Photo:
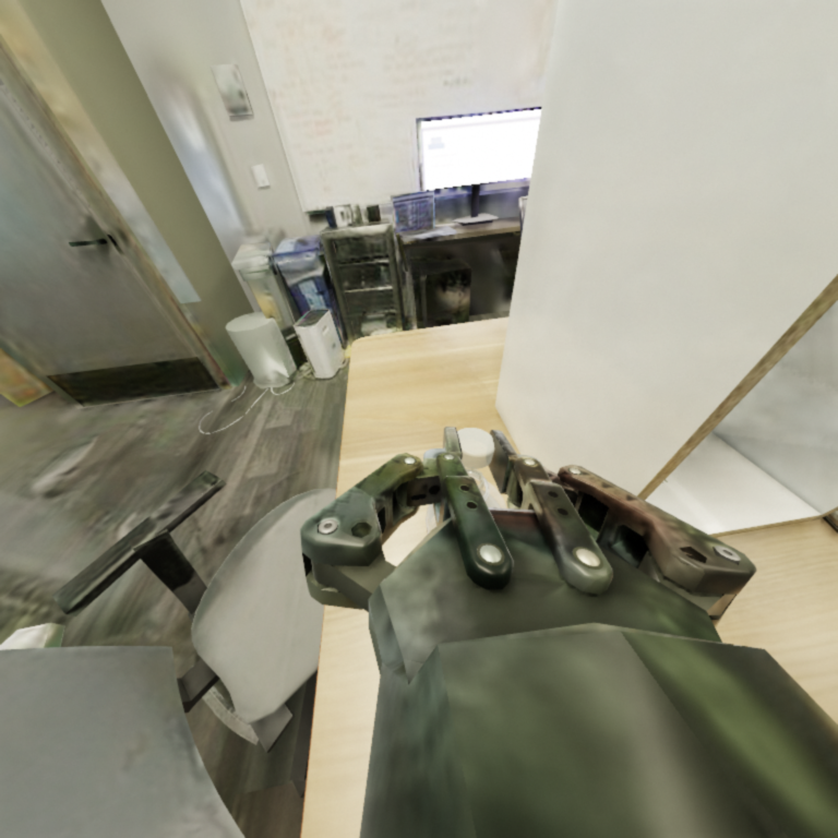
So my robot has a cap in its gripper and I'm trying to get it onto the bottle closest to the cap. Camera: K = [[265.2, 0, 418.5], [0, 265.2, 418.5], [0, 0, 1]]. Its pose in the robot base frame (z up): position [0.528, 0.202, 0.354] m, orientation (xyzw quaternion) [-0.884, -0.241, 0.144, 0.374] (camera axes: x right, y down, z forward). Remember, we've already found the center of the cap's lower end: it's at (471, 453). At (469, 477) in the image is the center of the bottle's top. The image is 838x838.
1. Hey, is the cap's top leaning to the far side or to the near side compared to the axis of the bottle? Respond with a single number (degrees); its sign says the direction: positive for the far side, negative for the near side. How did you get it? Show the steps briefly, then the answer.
If it were straight, the cap would be seen about 40° from end-on
It's seen about 46° from end-on
Its top leans 46 - 40 = 6° to the far side, so its leading end points to the near side
=> 6
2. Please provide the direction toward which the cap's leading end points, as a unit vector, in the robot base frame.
[-0.05, -0.13, -0.99]
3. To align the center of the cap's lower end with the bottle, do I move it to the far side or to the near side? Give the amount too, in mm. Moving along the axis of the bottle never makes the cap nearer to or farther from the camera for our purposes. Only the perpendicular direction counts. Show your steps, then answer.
Leading end at (471, 453), bottle at (469, 477)
Gap along the axis ≈ 25.4 mm
Pushed straight on, it lands at (469, 476)
Its miss has a component of 1.0 px to the far side
Scale that way ≈ 1.21 px/mm
Offset = 1.0 / 1.21 = 0.8 mm
=> Near side, 0.8 mm
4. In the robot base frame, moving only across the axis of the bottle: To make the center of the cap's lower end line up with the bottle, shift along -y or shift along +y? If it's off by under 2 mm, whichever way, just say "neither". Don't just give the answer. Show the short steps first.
Move right ≈ 0.0 mm, along [0.94, 0.34, 0.00]
Move to the far side ≈ -0.8 mm, along [-0.34, 0.94, 0.00]
y: 0.0 × 0.34 + -0.8 × 0.94 = -0.8 mm
=> neither
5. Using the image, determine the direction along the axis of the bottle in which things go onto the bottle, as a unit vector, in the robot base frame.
[0.00, 0.00, -1.00]
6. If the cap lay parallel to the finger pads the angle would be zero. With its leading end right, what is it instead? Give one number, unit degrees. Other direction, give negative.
1
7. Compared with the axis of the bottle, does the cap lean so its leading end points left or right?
Left
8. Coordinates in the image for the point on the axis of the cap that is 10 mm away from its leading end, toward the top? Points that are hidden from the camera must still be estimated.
(474, 441)
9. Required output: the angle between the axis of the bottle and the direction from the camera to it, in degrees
35°
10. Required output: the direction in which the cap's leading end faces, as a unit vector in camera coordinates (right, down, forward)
[-0.04, 0.78, 0.62]
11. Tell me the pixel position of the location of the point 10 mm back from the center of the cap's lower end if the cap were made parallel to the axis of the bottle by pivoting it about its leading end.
(472, 442)
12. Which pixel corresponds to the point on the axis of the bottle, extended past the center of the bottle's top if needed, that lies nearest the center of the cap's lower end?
(471, 454)
